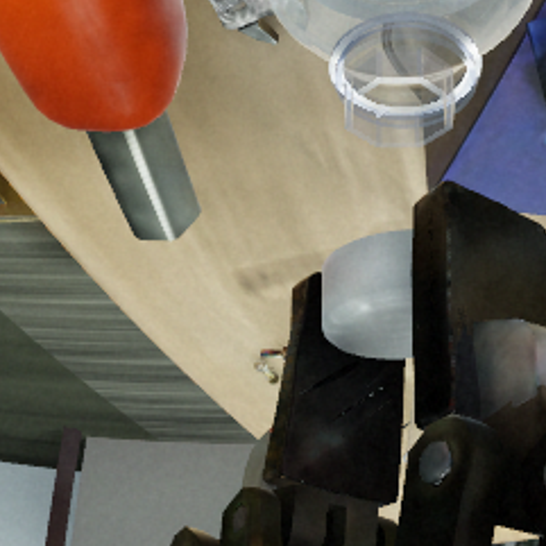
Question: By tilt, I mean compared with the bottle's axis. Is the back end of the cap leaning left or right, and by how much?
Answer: Right, 4°
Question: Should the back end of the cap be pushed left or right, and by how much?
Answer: Left, 4°
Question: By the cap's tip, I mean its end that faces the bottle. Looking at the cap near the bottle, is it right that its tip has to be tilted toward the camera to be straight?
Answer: No
